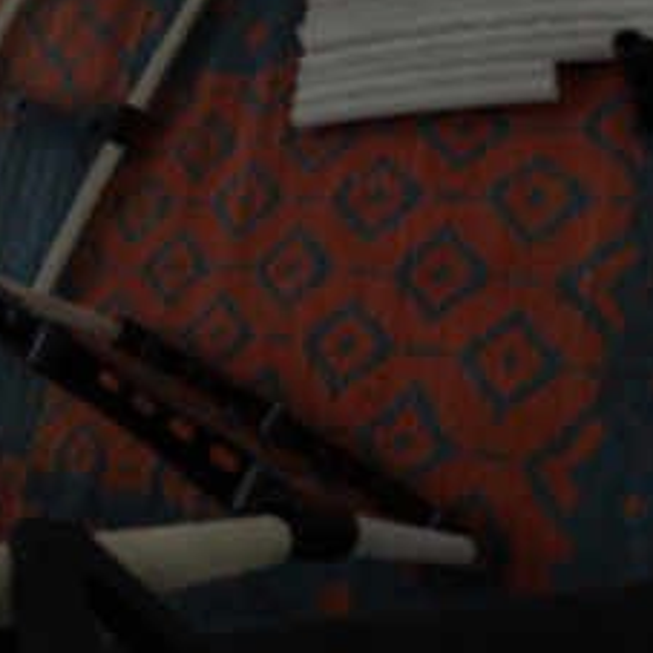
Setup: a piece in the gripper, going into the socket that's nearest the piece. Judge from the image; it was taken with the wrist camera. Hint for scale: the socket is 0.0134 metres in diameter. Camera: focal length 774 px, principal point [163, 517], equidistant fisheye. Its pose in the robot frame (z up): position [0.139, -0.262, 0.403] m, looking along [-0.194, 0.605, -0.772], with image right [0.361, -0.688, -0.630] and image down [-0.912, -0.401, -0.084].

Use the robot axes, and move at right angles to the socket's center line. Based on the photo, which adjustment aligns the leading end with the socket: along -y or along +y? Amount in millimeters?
4 mm +y
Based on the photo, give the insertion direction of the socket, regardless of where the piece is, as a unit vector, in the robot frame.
[0.00, 0.00, -1.00]
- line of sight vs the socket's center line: 31°
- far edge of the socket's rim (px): [255, 521]
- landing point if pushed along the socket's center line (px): [281, 542]
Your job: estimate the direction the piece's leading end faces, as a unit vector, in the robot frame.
[0.08, 0.14, -0.99]
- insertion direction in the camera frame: [0.63, 0.08, 0.77]
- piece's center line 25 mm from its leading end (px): [224, 548]
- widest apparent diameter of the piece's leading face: 49 px
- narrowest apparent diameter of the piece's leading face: 44 px
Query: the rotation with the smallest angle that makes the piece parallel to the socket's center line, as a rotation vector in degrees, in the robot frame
[-8, 5, 0]
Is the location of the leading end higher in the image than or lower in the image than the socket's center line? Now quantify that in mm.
5 mm lower
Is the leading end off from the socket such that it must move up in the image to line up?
yes
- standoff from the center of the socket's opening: 6 mm
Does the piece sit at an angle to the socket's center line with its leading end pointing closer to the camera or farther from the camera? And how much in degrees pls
6° farther
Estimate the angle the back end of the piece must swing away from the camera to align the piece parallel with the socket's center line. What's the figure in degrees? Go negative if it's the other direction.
+6
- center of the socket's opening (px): [276, 524]
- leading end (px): [269, 540]
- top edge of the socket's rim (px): [279, 500]
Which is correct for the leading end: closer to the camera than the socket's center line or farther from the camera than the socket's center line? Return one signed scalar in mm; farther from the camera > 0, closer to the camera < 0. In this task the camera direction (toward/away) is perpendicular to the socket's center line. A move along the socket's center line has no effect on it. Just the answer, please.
-2
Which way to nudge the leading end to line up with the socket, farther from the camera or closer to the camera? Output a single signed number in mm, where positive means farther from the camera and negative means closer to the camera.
+2
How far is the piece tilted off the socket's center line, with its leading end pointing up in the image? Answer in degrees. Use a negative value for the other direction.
+7
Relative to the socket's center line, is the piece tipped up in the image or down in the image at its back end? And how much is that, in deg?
7° down
